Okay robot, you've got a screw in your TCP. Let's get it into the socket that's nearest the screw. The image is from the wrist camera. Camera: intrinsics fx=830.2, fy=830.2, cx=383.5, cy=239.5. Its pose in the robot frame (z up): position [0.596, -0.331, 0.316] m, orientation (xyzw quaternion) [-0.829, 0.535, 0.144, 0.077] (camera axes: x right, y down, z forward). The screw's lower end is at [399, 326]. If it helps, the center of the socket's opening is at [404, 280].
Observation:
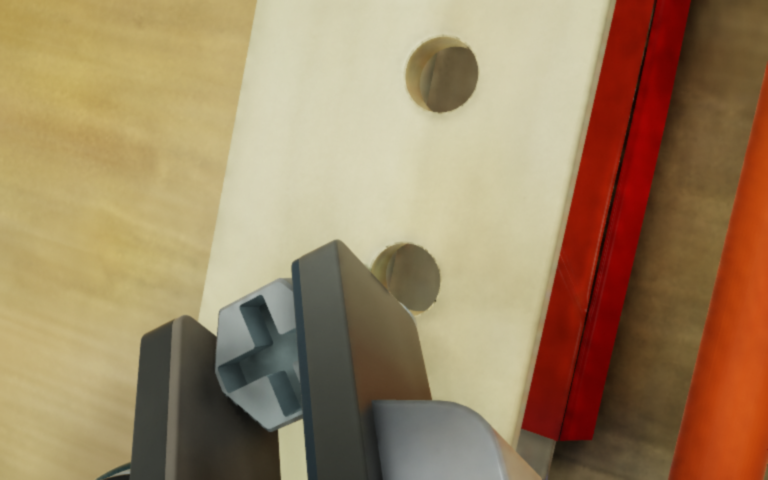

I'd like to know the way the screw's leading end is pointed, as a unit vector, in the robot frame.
[-0.04, -0.03, -1.00]
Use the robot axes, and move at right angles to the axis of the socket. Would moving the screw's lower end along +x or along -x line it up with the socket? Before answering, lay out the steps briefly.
Move toward the bottom of the picture ≈ -8.0 mm, along [-0.73, -0.68, 0.00]
Move to the far side ≈ -1.2 mm, along [-0.68, 0.73, 0.00]
x: -8.0 × -0.73 + -1.2 × -0.68 = 6.7 mm
Answer: +x
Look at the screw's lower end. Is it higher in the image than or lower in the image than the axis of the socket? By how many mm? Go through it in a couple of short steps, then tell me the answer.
Leading end at [399, 326], socket at [404, 280]
Gap along the axis ≈ 7.7 mm
Pushed straight in, it lands at [411, 321]
Its miss has a component of 41.2 px toward the bottom of the picture
Scale that way ≈ 5.16 px/mm
Offset = 41.2 / 5.16 = 8.0 mm
Answer: Lower, 8.0 mm
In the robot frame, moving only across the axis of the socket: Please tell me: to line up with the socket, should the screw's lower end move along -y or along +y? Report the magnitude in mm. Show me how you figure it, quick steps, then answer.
Move toward the bottom of the picture ≈ -8.0 mm, along [-0.73, -0.68, 0.00]
Move to the far side ≈ -1.2 mm, along [-0.68, 0.73, 0.00]
y: -8.0 × -0.68 + -1.2 × 0.73 = 4.6 mm
Answer: +y, 4.6 mm
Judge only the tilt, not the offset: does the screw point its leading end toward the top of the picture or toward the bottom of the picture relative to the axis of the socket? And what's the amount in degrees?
Down, 3 degrees
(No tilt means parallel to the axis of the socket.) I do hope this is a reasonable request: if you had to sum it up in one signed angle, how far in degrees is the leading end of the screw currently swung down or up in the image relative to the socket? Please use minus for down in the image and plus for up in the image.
-3°
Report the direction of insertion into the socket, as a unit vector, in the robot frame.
[0.00, 0.00, -1.00]
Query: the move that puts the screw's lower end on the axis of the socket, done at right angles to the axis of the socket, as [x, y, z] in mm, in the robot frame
[6.7, 4.6, 0.0]
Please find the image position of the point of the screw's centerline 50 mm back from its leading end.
[277, 354]
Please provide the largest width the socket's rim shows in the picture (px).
74 px
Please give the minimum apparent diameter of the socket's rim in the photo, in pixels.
70 px
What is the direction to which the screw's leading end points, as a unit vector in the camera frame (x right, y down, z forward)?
[0.33, 0.03, 0.94]
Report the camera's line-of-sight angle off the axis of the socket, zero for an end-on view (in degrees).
18 degrees
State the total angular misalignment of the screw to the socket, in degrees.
3 degrees
